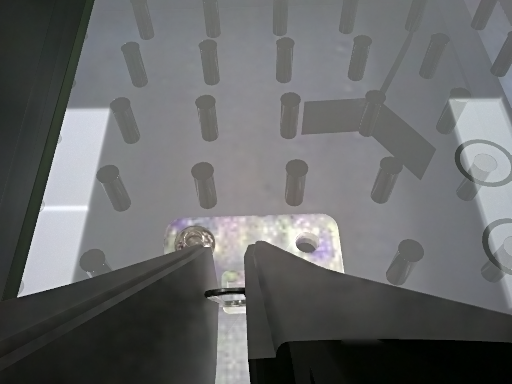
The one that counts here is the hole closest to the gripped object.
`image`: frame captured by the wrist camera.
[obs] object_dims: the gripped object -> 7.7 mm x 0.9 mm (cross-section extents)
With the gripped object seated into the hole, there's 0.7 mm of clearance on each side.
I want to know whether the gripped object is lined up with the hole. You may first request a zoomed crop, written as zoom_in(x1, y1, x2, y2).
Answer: zoom_in(140, 130, 360, 350)
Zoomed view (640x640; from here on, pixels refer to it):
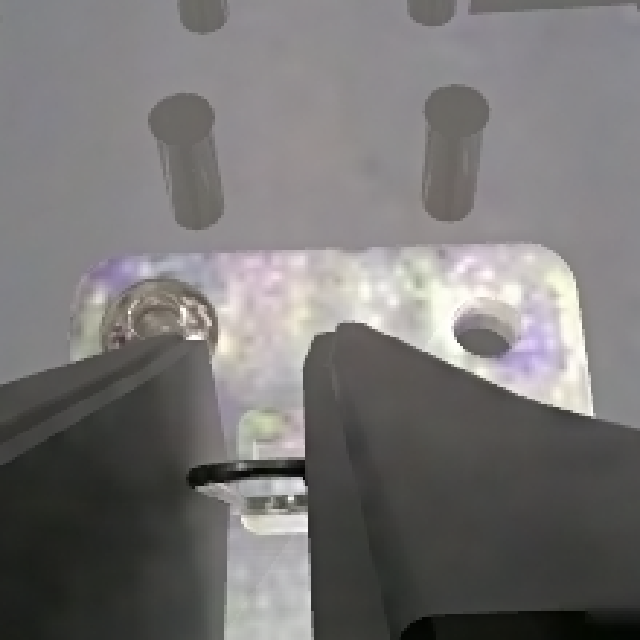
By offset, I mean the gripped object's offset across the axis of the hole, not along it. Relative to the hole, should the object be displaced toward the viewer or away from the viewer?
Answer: Away from the viewer
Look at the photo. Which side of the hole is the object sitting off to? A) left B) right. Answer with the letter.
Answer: A
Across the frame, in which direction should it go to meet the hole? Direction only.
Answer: right
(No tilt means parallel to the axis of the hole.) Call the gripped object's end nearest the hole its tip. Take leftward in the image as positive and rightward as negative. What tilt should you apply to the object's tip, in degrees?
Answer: 3°
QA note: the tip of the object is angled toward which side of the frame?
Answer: Right
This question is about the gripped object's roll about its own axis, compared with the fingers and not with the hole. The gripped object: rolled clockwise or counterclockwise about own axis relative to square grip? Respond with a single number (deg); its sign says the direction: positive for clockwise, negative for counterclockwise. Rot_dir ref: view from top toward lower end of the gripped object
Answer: 0
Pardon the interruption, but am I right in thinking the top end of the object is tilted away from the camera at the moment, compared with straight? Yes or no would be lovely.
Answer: No
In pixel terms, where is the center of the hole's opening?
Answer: [326, 452]
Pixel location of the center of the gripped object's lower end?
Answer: [294, 507]
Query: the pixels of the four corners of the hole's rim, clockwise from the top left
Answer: [255, 439], [397, 434], [398, 466], [255, 470]
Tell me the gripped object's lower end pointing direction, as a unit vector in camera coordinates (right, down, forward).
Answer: [0.03, 0.27, 0.96]
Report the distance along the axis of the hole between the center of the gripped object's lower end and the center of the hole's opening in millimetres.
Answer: 0.7 mm
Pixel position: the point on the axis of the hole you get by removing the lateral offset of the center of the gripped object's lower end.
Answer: [326, 448]
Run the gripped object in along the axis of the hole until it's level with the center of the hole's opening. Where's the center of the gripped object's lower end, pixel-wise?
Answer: [294, 511]
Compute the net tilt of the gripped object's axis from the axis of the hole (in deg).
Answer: 18
